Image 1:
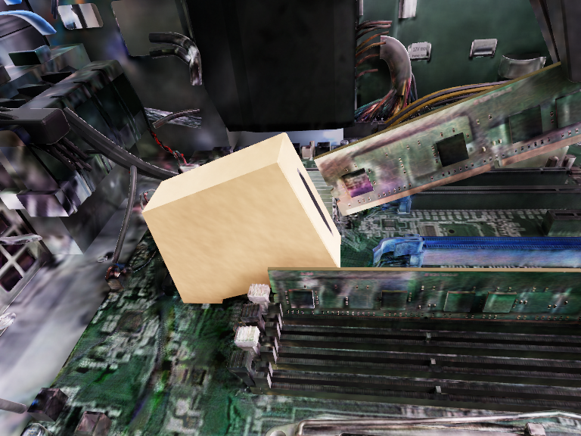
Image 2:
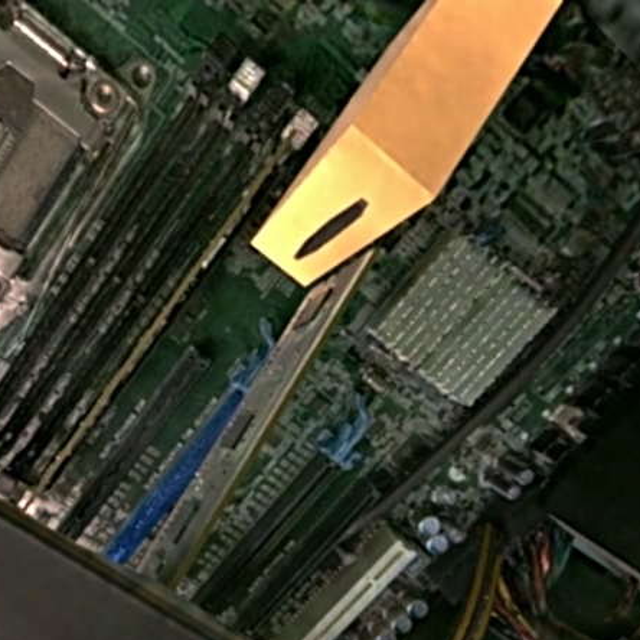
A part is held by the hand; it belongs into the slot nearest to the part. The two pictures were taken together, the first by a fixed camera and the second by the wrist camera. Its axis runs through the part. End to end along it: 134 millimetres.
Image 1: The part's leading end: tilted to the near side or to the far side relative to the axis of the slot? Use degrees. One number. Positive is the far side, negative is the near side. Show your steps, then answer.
If it were straight, the part would be seen about 76° from end-on
It's seen about 77° from end-on
Its tail end leans 77 - 76 = 1° to the far side, so its leading end points to the near side
=> -1
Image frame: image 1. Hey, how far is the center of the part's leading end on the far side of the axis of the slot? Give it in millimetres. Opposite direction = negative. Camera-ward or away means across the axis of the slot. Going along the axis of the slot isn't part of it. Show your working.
Image 1: leading end at (329, 188), slot at (316, 204)
Image 2: leading end at (341, 272), slot at (325, 234)
Let g be the gap along the axis, d the offset away from image 1's camera, and s the offset downward in image 1
s ≈ -4.6 mm
In image 1 it looks 6.8 mm out along the axis: 0.96 g + 0.28 d = 6.8
In image 2 it looks 8.7 mm across the axis (right is positive): 0.72 d - 0.69 s = 8.7
Solving: g = 4.8 mm, d = 7.7 mm
=> 7.7
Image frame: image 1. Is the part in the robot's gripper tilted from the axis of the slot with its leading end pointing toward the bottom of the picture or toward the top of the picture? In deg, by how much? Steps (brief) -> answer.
Leading end at (329, 188)
50 mm back along its center line: (457, 143)
If it were straight, that would be at (458, 146)
The difference has a component of 3.3 px toward the top of the picture
At about 2.79 px/mm, that's 3.3 / 2.79 = 1.2 mm
Its tail end leans asin(1.2 / 50) = 1° that way, so its leading end points toward the bottom of the picture
=> down, 1°
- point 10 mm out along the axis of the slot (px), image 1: (340, 197)
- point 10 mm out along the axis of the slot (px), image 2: (303, 266)
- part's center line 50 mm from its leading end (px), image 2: (236, 443)
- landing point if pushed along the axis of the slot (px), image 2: (351, 257)
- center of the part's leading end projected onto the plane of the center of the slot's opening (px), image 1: (318, 192)
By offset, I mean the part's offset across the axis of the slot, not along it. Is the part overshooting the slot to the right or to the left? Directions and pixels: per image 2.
right
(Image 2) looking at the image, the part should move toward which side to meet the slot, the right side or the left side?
the left side
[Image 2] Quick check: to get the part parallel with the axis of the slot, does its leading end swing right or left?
right
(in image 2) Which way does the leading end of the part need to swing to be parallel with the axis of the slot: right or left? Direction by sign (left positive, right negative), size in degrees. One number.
-2
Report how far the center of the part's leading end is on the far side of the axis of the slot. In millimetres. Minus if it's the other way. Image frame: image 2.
2.3
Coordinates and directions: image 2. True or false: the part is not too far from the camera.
False
